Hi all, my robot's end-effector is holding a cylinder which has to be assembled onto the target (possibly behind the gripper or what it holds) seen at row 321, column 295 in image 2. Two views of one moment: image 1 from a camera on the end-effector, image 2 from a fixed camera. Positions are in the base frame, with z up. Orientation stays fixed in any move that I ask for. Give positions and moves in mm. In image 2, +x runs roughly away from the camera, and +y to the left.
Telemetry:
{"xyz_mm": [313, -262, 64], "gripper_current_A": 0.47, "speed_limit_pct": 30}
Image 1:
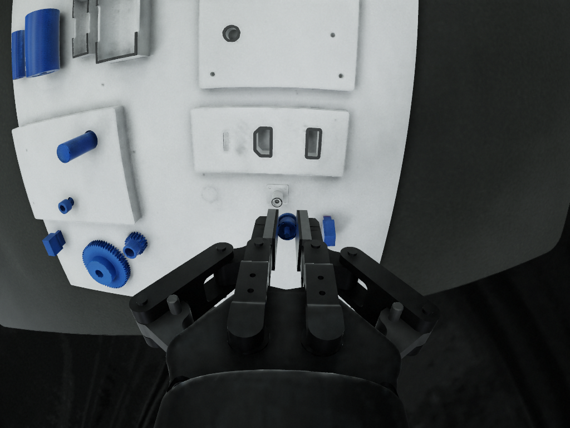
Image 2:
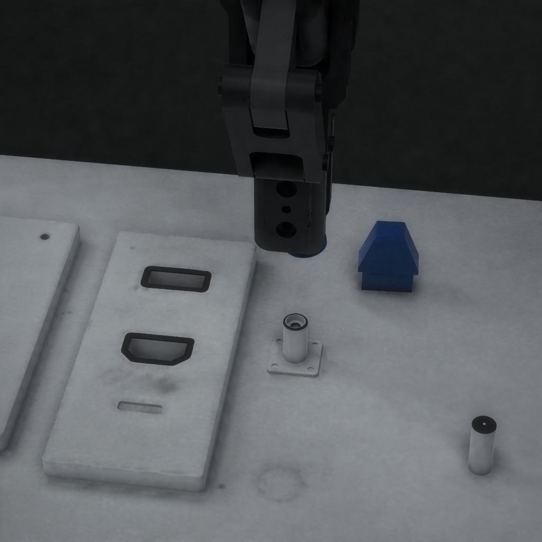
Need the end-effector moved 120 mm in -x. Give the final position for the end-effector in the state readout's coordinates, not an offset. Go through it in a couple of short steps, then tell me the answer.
Now at [313, -262, 64]
Move by [-120, 0, 0]
x: 313 - 120 = 193
y: -262 + 0 = -262
z: 64 + 0 = 64
So: [193, -262, 64]
